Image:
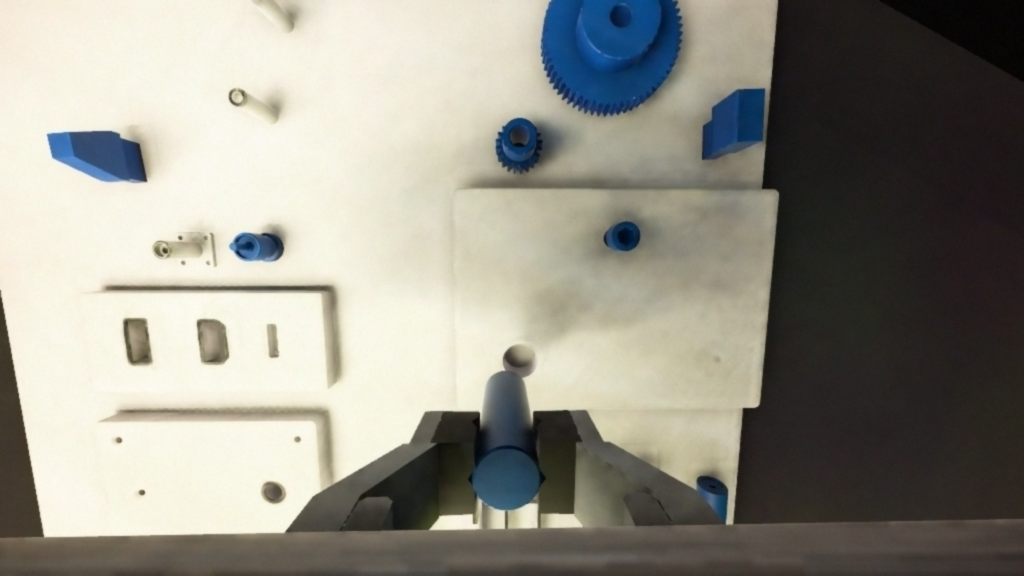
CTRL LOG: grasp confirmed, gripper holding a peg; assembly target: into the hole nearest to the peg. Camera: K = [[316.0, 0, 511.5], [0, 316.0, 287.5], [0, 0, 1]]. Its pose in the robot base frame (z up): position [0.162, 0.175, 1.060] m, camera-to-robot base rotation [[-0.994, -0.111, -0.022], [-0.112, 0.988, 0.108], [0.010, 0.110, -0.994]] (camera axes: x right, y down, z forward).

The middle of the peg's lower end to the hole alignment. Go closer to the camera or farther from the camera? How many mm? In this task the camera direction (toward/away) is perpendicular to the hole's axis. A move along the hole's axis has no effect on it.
farther, 0.4 mm
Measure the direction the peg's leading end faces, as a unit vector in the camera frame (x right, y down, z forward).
[-0.03, -0.09, 1.00]
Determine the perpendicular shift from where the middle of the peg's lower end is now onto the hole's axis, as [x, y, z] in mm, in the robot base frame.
[-6.8, -0.7, 0.0]
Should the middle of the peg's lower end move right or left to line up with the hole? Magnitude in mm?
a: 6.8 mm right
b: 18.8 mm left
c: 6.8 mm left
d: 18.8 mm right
a
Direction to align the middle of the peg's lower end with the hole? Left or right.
right
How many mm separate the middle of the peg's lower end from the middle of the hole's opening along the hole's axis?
32.9 mm
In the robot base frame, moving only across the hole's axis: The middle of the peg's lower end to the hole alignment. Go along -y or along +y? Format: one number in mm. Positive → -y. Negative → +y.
+0.7
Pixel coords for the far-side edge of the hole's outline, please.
(520, 377)
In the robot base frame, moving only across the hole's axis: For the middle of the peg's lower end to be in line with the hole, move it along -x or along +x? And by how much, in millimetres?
-x, 6.8 mm
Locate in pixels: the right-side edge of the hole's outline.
(537, 360)
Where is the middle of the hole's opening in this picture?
(520, 360)
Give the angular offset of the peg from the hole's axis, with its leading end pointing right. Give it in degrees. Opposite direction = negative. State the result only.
-1.0
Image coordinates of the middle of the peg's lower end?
(505, 390)
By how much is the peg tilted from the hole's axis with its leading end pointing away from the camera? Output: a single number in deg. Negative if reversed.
+1.2
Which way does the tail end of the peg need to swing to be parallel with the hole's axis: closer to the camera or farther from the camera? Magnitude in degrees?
farther, 1.2°
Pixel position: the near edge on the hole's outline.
(519, 343)
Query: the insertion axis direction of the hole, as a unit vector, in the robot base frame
[0.00, 0.00, -1.00]
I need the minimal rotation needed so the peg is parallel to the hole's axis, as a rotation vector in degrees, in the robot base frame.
[-1, 1, 0]
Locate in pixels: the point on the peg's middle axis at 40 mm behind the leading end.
(506, 454)
